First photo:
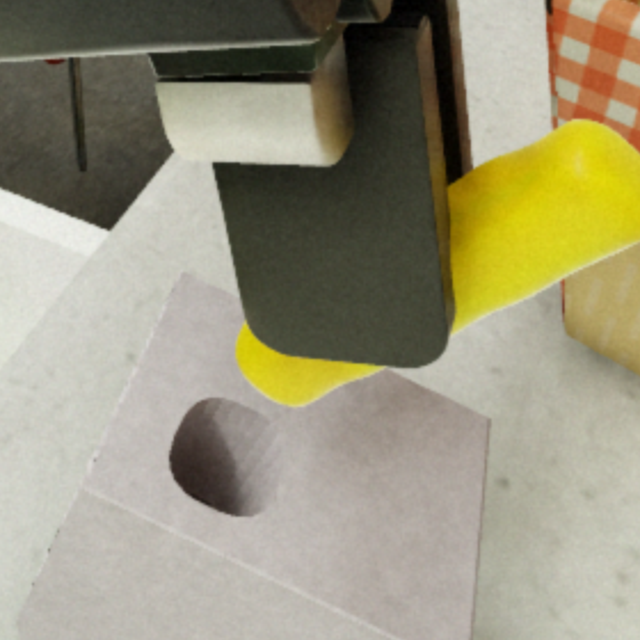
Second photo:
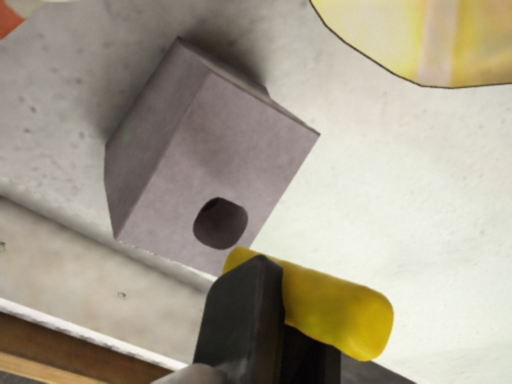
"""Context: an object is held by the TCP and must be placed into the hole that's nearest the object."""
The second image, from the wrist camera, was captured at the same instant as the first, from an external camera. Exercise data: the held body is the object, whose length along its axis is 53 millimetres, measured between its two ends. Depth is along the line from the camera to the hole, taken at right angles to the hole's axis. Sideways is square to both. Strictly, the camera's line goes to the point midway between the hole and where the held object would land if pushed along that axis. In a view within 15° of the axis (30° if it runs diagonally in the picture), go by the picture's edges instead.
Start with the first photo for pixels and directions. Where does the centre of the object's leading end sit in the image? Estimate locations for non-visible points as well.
(267, 359)

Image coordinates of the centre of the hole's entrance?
(230, 455)

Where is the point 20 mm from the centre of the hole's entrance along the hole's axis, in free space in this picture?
(280, 378)

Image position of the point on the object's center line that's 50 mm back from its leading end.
(604, 178)

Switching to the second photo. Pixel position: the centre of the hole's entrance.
(221, 224)

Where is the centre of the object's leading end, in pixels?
(238, 270)

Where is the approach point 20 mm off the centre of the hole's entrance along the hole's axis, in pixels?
(240, 257)

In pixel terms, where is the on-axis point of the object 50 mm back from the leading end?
(363, 323)

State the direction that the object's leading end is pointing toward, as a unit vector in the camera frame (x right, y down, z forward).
[-0.49, -0.06, 0.87]

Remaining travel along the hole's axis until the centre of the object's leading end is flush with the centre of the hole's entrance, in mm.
22.4 mm

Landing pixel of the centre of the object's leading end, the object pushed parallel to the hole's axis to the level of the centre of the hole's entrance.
(217, 231)

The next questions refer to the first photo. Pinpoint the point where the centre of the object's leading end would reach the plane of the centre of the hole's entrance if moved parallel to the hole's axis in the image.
(212, 448)

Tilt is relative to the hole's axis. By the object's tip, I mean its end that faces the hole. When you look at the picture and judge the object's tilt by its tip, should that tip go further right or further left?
The tip should go further right.

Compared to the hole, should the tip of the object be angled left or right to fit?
Right.

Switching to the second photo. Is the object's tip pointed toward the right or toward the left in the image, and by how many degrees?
Toward the left, 18°

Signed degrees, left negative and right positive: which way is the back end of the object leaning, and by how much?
+18°

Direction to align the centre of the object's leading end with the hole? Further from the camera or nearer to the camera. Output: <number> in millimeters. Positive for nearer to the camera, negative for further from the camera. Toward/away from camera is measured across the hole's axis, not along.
1.6

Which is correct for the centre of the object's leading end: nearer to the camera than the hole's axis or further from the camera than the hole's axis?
further
